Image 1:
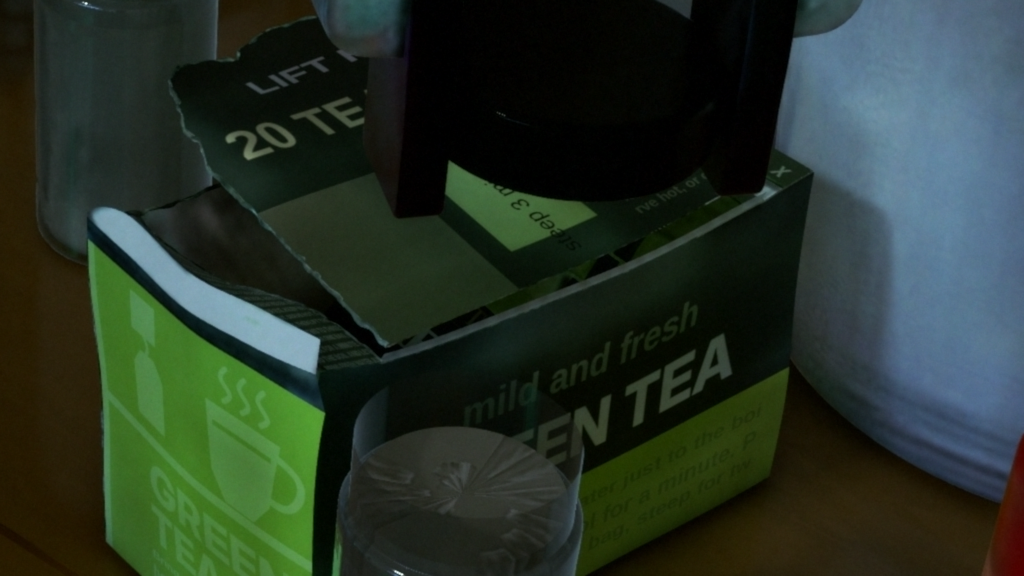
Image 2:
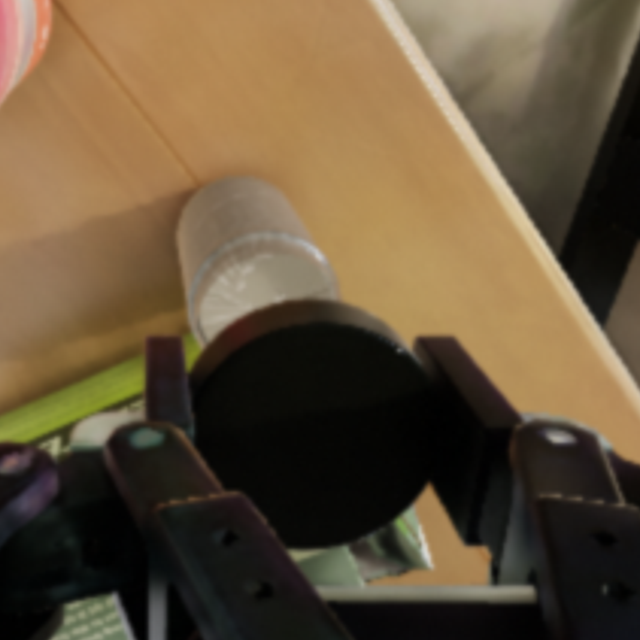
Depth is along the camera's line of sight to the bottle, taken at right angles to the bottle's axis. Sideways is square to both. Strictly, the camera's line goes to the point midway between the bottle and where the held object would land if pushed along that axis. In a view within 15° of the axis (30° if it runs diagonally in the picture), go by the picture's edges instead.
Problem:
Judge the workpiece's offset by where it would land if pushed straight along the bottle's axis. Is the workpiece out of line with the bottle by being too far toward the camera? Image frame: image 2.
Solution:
Yes
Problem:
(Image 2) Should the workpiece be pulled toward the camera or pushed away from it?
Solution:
pushed
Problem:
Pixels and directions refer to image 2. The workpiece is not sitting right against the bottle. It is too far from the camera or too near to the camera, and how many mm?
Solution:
Too near to the camera, by 12.7 mm.
